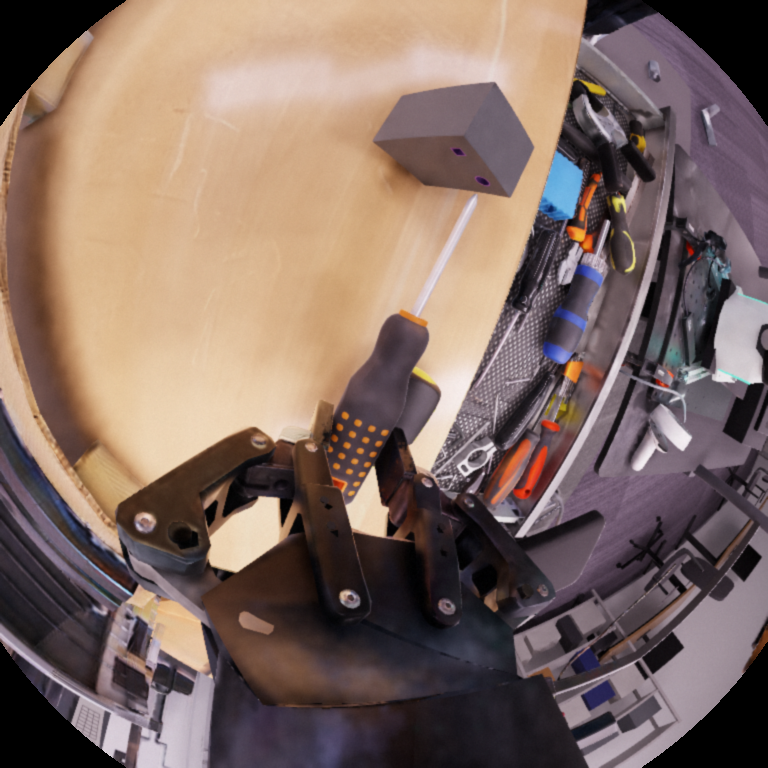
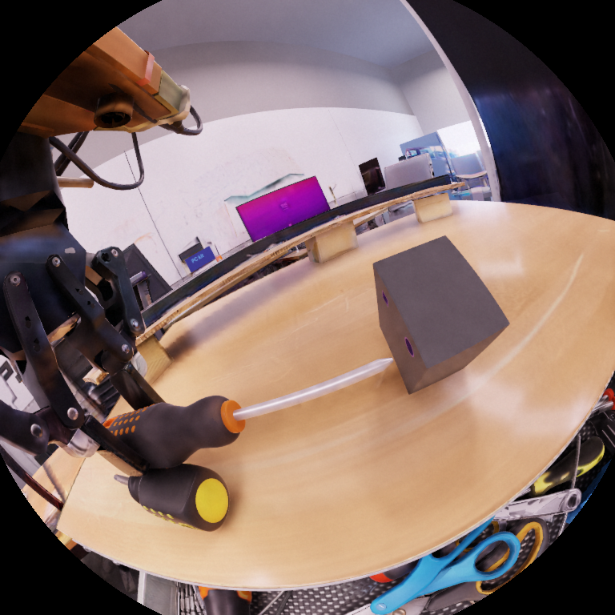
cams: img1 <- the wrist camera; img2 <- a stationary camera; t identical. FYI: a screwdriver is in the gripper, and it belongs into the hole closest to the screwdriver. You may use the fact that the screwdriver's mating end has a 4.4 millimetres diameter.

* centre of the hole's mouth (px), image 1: [482, 181]
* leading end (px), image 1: [476, 194]
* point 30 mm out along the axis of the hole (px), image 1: [453, 236]
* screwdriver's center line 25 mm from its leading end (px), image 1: [452, 241]
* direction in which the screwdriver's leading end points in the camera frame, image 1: [0.43, -0.85, -0.29]
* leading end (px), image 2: [392, 359]
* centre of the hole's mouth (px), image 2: [409, 347]
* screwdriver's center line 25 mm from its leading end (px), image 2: [324, 388]
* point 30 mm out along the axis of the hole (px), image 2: [326, 379]
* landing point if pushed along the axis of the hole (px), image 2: [410, 351]
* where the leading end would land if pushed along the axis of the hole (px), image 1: [482, 182]
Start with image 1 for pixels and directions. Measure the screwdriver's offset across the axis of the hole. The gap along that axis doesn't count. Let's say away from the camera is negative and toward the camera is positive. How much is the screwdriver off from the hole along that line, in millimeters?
-1.7 mm
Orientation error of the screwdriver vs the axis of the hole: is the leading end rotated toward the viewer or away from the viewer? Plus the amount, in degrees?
2° toward
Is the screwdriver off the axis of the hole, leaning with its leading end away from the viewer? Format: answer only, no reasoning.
no
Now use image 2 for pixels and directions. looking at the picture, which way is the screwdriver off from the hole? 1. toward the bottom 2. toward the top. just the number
1
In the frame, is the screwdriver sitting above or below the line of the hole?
Below
